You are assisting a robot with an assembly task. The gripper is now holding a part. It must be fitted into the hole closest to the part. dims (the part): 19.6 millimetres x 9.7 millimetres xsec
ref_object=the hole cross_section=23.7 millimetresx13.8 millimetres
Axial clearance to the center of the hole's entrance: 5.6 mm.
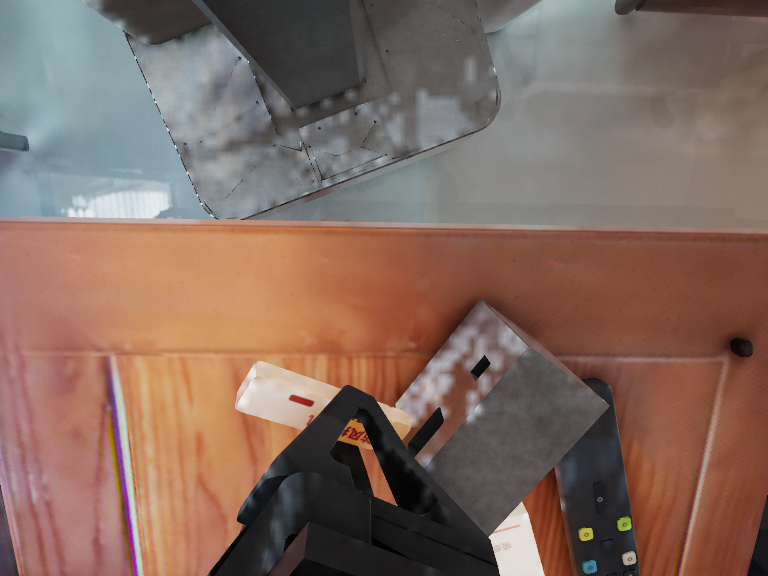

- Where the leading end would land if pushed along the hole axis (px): [409, 440]
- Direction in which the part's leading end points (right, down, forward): [0.83, 0.40, 0.39]
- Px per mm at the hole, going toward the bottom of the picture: 2.4

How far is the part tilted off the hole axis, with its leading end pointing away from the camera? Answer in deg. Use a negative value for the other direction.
13

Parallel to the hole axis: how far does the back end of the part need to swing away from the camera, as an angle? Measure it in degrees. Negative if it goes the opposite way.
13

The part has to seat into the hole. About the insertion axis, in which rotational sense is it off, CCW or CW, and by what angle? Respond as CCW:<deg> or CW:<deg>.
CW:9

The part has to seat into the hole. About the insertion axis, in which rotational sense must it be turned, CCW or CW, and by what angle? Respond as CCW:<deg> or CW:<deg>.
CCW:9

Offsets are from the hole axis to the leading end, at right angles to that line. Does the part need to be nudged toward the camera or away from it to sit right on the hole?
Toward it

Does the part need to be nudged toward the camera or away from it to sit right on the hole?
Toward it
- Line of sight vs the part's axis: 58°

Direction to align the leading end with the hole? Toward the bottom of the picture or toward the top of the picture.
Up

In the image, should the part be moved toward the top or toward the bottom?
Top
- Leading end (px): [399, 433]
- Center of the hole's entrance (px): [424, 433]

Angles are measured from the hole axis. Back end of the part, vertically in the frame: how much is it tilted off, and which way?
13°, down

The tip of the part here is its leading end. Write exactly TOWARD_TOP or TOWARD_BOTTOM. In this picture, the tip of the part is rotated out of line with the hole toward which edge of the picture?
TOWARD_TOP
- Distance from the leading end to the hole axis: 12.3 mm
